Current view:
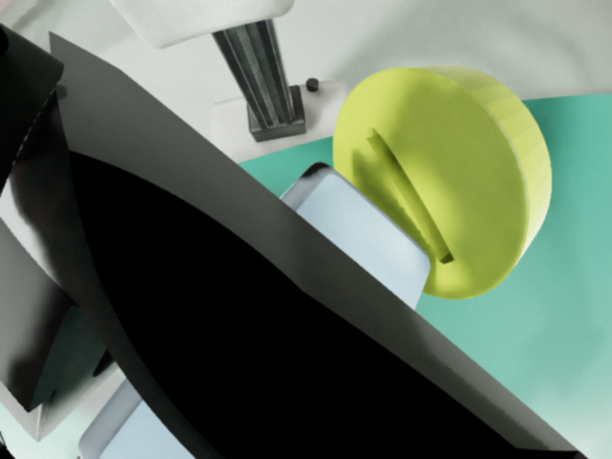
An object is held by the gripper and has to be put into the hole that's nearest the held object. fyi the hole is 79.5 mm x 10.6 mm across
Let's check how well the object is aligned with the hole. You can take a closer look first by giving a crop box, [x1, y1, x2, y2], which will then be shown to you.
[280, 90, 510, 320]
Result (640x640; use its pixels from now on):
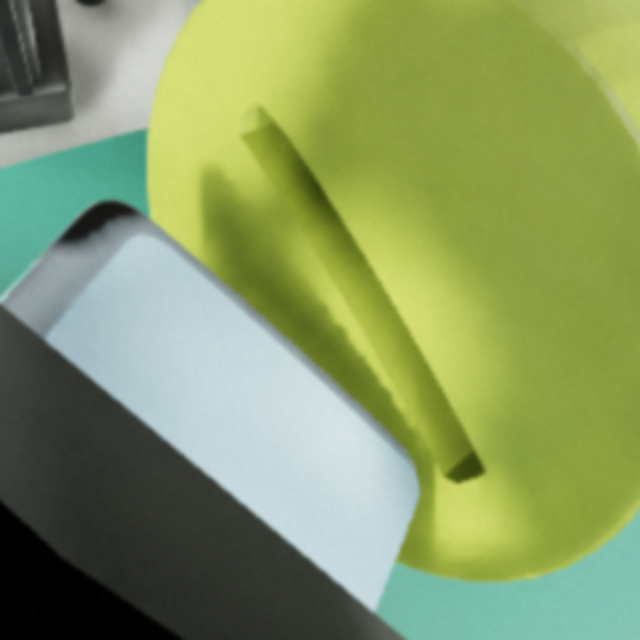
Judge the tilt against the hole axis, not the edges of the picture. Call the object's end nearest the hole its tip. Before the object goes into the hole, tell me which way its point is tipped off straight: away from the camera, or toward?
Away
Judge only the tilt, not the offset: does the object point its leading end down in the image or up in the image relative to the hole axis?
up
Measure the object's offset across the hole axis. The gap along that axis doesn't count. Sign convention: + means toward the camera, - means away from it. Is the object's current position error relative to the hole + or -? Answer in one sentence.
The error is -.
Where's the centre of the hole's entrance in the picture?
(362, 291)
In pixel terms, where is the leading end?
(270, 335)
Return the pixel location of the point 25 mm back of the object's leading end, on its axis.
(210, 435)
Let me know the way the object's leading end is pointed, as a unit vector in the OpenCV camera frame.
[0.52, -0.67, 0.53]
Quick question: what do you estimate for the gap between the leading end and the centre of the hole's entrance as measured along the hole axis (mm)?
17.5 mm
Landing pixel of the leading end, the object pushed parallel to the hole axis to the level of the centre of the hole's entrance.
(333, 300)
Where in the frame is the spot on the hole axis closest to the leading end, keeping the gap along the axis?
(298, 327)
